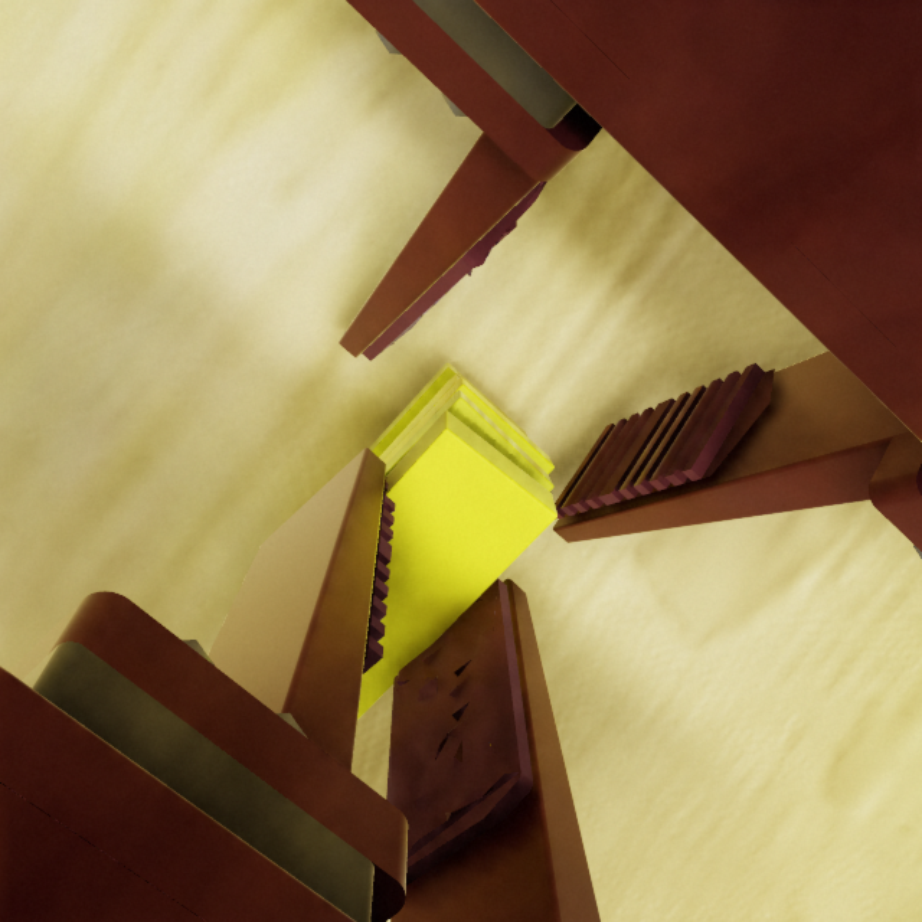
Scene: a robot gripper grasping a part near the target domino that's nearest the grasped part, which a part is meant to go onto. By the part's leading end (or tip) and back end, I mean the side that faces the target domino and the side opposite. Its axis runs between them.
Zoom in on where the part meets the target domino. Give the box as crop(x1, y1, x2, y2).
crop(130, 290, 650, 810)
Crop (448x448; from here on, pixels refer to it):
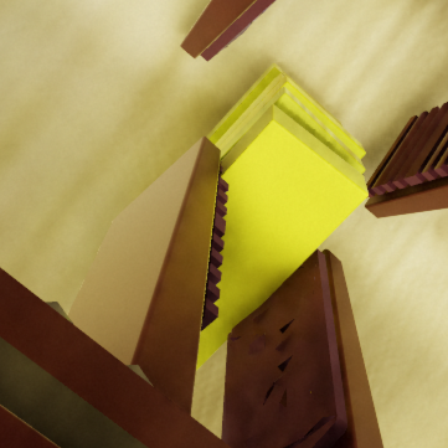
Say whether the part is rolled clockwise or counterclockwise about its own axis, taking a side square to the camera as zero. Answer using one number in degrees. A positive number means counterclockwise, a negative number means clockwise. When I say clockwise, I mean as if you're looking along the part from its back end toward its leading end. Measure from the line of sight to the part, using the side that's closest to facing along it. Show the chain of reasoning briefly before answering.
Across its leading end, its midline runs from (185, 199) to (276, 266)
Square to the camera, that would run from (172, 230) to (290, 237)
So it's rolled about 36° clockwise
So: -36
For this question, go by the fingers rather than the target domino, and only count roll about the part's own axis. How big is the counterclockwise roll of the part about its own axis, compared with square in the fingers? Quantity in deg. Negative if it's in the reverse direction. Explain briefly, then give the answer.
Across its leading end, its midline runs from (185, 199) to (276, 266)
Square in the fingers, that would run from (189, 196) to (272, 270)
So it's rolled about 6° counterclockwise
So: +6
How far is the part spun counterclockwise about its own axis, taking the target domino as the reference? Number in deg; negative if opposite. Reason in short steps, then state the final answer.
Across its leading end, its midline runs from (185, 199) to (276, 266)
Matched to the target domino, that would run from (188, 197) to (274, 269)
So it's rolled about 4° counterclockwise
So: +4
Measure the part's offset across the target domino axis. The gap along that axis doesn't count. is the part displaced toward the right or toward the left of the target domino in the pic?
toward the left
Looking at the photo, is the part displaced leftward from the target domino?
Yes
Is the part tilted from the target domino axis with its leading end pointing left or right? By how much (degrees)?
0°
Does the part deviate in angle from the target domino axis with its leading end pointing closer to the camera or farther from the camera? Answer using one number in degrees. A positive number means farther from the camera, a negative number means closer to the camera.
-10
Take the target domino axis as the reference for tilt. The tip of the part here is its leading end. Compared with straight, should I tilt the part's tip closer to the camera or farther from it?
Farther from the camera.
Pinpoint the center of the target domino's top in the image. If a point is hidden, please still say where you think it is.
(237, 221)
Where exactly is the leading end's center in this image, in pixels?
(231, 233)
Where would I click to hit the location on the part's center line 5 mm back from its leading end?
(230, 248)
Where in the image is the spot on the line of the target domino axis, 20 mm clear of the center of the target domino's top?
(235, 262)
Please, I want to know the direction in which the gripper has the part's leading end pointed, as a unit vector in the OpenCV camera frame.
[-0.02, -0.39, 0.92]
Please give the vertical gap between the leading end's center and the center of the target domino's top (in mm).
6.3 mm
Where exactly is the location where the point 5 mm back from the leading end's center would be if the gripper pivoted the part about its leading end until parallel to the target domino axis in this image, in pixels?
(231, 243)
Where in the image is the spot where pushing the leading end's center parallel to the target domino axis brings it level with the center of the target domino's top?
(232, 222)
